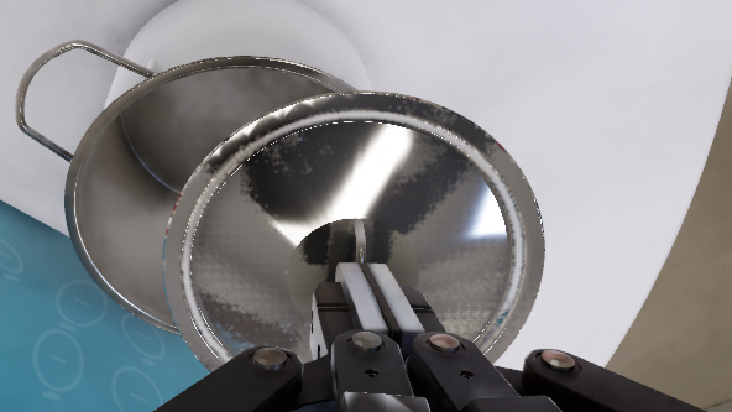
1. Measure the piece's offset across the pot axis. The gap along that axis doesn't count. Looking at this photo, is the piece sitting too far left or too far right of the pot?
It's sitting too far right.
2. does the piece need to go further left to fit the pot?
yes
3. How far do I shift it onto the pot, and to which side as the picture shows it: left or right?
27 mm to the left
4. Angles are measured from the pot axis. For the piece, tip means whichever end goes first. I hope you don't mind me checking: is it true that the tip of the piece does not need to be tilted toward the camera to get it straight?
No
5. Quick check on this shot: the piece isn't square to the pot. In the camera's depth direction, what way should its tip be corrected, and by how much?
Toward the camera, 10°
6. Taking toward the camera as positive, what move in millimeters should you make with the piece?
11 mm
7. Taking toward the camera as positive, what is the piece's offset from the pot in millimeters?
-11 mm
